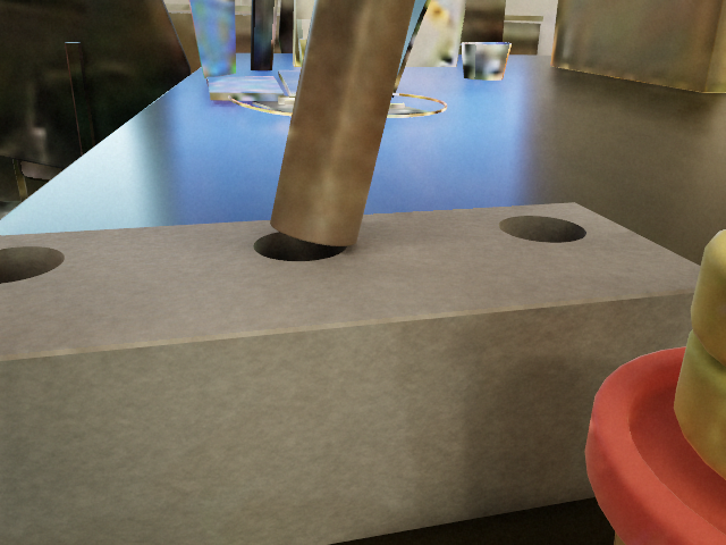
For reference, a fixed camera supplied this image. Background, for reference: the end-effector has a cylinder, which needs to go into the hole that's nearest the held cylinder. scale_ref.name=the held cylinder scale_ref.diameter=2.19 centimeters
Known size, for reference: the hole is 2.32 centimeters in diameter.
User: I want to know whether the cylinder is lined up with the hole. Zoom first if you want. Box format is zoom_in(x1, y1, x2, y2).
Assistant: zoom_in(80, 0, 530, 450)
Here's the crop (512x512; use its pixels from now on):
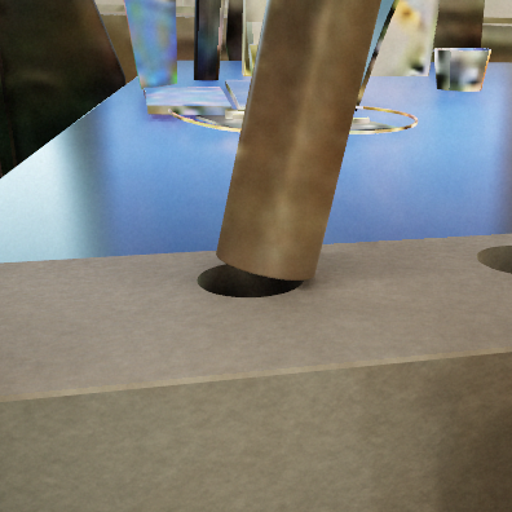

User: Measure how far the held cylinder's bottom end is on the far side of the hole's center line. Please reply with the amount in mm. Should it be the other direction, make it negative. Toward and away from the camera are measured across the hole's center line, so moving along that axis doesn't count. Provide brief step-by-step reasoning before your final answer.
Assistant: Bottom at [265, 264], hole at [250, 278]
Gap along the axis ≈ 3.0 mm
Pushed straight in, it lands at [265, 277]
Its miss has a component of 0.5 px further from the camera
Scale that way ≈ 1.54 px/mm
Offset = 0.5 / 1.54 = 0.3 mm
Final answer: 0.3

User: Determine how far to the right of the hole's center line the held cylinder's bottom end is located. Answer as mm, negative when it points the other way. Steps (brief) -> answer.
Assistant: Bottom at [265, 264], hole at [250, 278]
Gap along the axis ≈ 3.0 mm
Pushed straight in, it lands at [265, 277]
Its miss has a component of 15.0 px to the right
Scale that way ≈ 4.59 px/mm
Offset = 15.0 / 4.59 = 3.3 mm
Final answer: 3.3

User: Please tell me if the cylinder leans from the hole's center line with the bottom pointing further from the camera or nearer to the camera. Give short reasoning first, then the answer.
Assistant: If it were straight, the cylinder would be seen about 71° from end-on
It's seen about 77° from end-on
Its rear end leans 77 - 71 = 6° further from the camera, so its bottom points nearer to the camera
Final answer: nearer

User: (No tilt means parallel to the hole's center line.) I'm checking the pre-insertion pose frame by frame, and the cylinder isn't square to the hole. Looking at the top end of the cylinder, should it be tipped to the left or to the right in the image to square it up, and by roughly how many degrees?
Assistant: To the left, about 13°

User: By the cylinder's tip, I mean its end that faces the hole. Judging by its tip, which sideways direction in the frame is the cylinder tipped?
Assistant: Left

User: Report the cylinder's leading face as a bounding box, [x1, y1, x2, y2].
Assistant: [216, 249, 314, 281]

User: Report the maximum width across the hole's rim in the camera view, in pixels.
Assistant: 107

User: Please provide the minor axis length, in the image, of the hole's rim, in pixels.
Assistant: 36

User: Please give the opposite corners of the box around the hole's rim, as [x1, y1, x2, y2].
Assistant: [197, 261, 303, 297]

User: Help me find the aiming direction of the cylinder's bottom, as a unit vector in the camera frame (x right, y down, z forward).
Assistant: [-0.23, 0.93, 0.27]

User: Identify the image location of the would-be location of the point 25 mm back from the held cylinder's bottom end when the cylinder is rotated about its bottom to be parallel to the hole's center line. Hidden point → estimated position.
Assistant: [264, 148]
